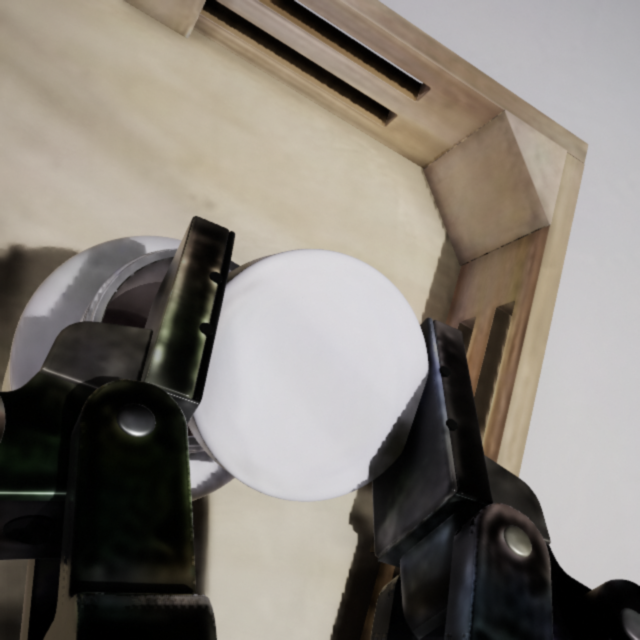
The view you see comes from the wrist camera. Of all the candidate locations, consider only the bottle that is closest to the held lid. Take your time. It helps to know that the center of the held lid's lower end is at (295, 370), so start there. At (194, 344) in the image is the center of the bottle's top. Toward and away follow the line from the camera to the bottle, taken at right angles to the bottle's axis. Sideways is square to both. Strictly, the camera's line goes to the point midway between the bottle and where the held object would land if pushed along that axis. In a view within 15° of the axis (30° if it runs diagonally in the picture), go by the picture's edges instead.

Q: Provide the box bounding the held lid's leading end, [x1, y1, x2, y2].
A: [176, 253, 402, 488]

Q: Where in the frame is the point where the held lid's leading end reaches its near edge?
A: (186, 422)

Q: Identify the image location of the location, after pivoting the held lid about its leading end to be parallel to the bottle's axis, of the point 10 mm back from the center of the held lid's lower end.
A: (320, 361)

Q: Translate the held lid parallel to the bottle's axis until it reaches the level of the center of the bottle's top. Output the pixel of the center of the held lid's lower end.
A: (279, 376)

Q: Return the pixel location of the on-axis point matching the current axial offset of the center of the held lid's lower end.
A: (206, 336)

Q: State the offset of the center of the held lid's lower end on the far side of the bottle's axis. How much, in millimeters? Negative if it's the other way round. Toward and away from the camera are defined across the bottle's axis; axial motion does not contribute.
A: +12

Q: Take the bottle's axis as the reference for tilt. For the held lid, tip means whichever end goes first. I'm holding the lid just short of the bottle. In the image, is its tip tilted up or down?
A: Up

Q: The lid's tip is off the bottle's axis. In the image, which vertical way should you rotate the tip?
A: Down

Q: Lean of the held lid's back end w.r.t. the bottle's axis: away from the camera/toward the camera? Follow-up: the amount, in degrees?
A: 11.5° toward

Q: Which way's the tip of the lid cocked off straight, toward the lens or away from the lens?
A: Away
